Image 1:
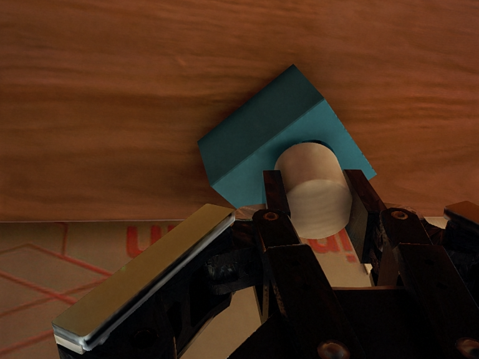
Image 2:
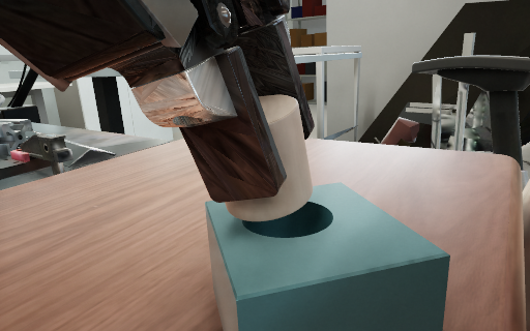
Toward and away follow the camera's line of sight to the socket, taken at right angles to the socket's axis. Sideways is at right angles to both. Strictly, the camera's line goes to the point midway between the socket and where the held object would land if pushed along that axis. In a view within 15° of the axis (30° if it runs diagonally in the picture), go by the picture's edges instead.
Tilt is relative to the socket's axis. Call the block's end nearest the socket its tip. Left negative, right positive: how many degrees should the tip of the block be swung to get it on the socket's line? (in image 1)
-9°
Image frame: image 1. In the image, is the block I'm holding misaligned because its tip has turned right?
Yes
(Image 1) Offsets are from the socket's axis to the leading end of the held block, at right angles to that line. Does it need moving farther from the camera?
Yes.
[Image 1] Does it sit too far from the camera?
No.
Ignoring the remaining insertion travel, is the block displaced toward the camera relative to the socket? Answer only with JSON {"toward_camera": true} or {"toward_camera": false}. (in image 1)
{"toward_camera": true}
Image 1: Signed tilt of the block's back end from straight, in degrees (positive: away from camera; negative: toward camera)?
-11°
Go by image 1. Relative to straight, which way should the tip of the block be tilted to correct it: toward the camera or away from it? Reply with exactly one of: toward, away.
toward
